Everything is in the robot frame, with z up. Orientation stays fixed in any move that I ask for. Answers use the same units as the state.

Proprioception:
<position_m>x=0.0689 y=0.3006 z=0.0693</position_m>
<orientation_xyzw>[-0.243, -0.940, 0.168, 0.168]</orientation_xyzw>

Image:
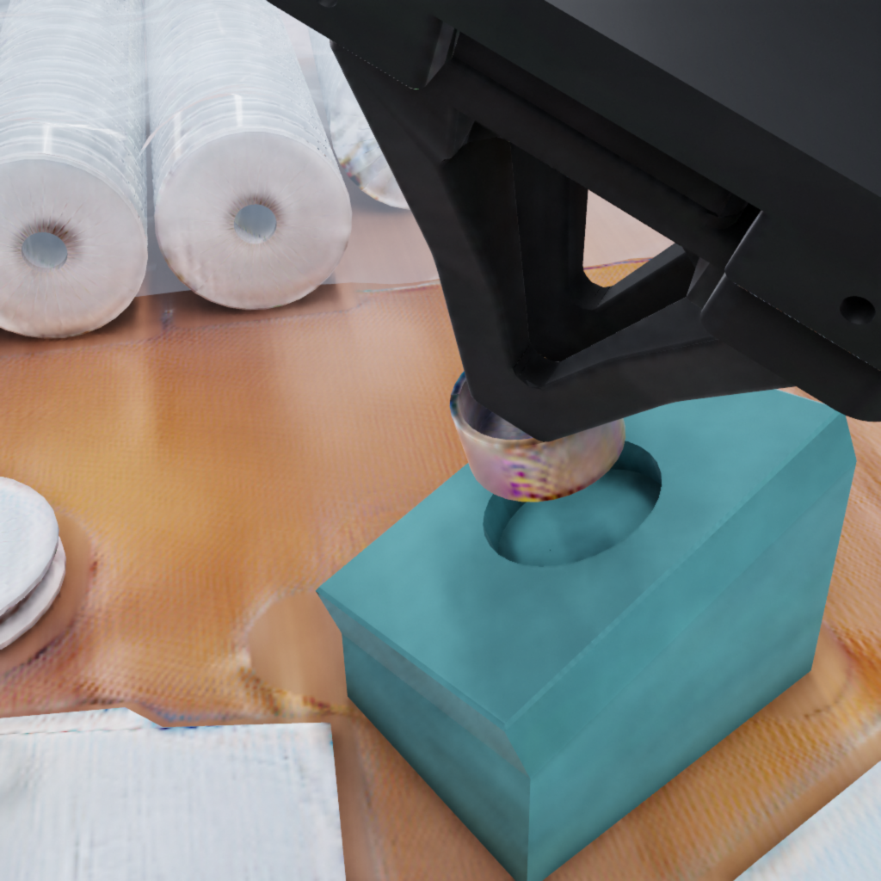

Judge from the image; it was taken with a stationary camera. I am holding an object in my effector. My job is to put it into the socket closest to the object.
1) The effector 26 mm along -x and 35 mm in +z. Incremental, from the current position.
x=-0.0260 y=0.0000 z=0.0350

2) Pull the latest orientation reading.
[-0.243, -0.940, 0.168, 0.168]
